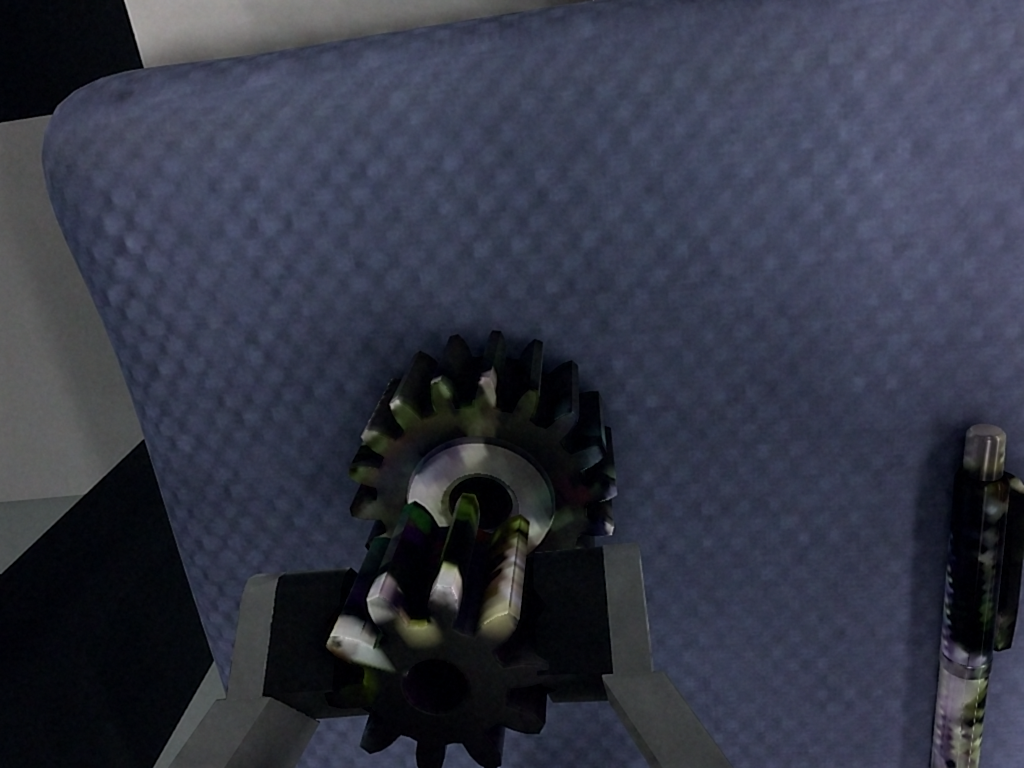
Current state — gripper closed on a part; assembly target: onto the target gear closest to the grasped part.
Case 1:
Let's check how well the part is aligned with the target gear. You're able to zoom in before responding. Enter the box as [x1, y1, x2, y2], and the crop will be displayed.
[180, 250, 650, 720]
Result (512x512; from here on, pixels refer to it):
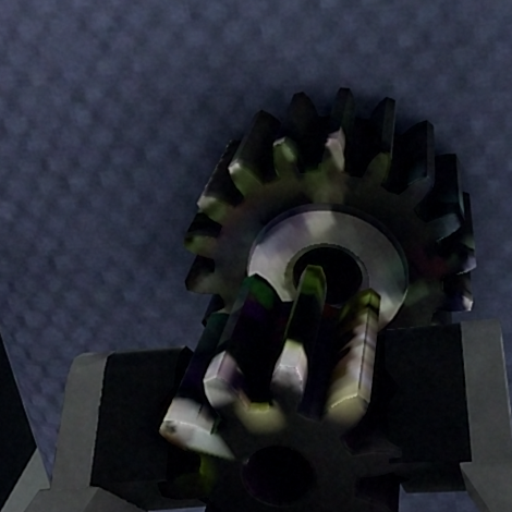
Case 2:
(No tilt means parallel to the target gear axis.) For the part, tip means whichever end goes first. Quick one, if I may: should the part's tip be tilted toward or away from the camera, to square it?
Toward
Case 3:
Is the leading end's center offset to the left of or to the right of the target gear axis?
Left
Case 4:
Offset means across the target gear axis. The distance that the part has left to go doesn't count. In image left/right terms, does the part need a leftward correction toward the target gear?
No
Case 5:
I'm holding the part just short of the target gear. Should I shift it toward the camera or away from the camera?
I should shift it away from the camera.
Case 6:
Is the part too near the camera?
Yes
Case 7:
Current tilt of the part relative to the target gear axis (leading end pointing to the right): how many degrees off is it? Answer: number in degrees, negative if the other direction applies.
+1
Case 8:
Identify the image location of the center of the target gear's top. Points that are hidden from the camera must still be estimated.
(326, 280)
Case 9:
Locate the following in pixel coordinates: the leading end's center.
(306, 356)
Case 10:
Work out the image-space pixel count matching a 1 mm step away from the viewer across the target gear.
5.1
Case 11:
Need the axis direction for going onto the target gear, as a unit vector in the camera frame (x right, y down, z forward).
[0.07, -0.39, 0.92]
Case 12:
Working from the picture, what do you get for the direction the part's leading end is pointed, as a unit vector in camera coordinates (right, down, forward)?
[0.07, -0.34, 0.94]
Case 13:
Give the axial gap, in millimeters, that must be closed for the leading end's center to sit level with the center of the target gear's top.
23.5 mm
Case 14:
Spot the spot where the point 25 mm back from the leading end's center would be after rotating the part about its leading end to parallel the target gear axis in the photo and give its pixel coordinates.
(279, 486)
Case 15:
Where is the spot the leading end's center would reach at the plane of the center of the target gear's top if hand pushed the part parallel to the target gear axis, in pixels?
(323, 271)
